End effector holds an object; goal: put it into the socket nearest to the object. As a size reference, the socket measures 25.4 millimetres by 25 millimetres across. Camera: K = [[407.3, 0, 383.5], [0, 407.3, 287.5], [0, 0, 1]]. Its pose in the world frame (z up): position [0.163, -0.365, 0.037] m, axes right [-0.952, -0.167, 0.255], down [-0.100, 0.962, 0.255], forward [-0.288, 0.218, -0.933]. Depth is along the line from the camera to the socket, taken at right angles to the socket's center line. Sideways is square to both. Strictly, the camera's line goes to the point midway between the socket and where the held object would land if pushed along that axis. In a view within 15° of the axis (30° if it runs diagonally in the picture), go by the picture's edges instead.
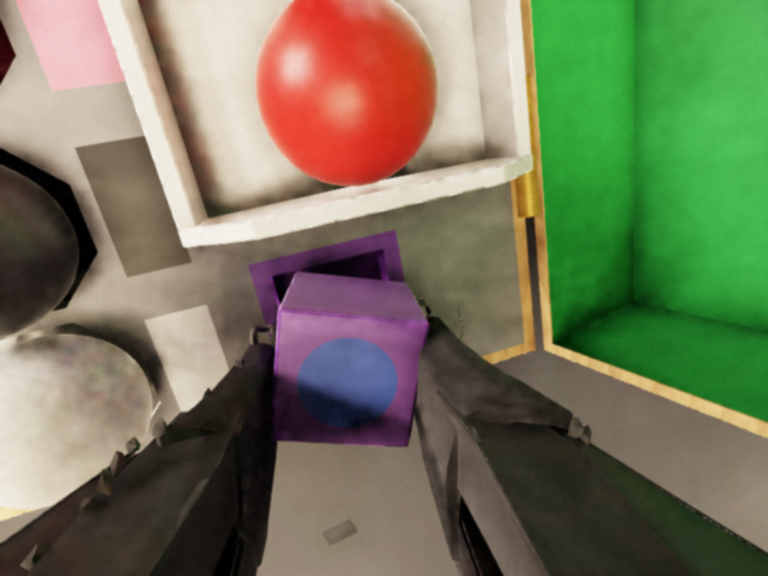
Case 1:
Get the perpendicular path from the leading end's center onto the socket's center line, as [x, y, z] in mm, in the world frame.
[-0.2, 0.4, 0.0]
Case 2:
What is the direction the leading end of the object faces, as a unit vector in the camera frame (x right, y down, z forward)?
[-0.09, -0.28, 0.96]
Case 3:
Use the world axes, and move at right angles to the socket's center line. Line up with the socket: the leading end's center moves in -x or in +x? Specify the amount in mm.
0 mm
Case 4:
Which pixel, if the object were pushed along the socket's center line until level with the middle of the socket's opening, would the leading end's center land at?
(339, 314)
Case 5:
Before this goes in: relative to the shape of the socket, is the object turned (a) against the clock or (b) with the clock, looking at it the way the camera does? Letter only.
b
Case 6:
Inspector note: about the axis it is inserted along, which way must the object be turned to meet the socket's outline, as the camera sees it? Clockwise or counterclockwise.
counterclockwise
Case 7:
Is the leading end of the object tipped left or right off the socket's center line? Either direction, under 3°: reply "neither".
Right
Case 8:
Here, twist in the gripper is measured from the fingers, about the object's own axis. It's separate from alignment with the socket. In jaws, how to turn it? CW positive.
-9.2°
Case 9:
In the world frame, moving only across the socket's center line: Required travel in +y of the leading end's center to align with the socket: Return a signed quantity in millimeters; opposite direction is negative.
0
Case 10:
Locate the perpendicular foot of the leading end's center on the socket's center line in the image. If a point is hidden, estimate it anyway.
(347, 331)
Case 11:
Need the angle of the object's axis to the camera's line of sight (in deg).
21.9°
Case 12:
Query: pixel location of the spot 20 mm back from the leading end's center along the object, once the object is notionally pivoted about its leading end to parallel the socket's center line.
(368, 373)
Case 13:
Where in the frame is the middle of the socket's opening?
(340, 315)
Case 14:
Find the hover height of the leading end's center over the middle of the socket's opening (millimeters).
10 mm
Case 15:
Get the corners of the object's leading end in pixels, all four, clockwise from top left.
(295, 270), (408, 282), (393, 381), (287, 374)
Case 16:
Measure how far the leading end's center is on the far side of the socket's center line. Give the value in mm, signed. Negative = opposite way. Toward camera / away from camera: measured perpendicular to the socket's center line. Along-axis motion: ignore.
0
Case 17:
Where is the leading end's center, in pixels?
(347, 329)
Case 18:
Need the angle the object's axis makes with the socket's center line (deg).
9.5°
